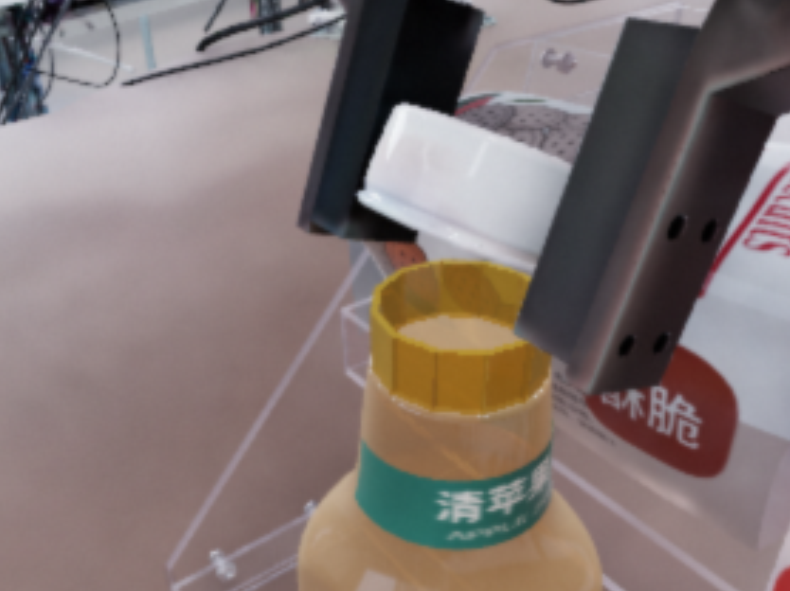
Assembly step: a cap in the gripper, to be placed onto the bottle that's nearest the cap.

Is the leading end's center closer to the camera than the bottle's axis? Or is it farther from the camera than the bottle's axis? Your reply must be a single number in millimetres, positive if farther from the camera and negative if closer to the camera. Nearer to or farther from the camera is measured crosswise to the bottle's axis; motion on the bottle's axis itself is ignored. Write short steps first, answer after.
Leading end at (461, 239), bottle at (461, 302)
Gap along the axis ≈ 12.3 mm
Pushed straight on, it lands at (458, 301)
Its miss has a component of 1.1 px farther from the camera
Scale that way ≈ 2.88 px/mm
Offset = 1.1 / 2.88 = 0.4 mm
=> +0.4

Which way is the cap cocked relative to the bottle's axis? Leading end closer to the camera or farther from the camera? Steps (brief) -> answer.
If it were straight, the cap would be seen about 63° from end-on
It's seen about 86° from end-on
Its rear end leans 86 - 63 = 23° farther from the camera, so its leading end points closer to the camera
=> Closer

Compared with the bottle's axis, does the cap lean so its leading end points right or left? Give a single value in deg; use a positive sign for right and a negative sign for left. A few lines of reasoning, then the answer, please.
Leading end at (461, 239)
10 mm back along its center line: (486, 184)
If it were straight, that would be at (465, 185)
The difference has a component of 21.2 px right
At about 6.14 px/mm, that's 21.2 / 6.14 = 3.5 mm
Its rear end leans asin(3.5 / 10) = 20° that way, so its leading end points left
=> -20

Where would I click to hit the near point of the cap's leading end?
(478, 256)

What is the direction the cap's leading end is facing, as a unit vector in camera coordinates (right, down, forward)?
[-0.36, 0.90, 0.26]

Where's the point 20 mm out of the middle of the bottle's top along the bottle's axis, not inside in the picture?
(468, 199)

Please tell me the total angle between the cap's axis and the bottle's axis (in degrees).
30 degrees
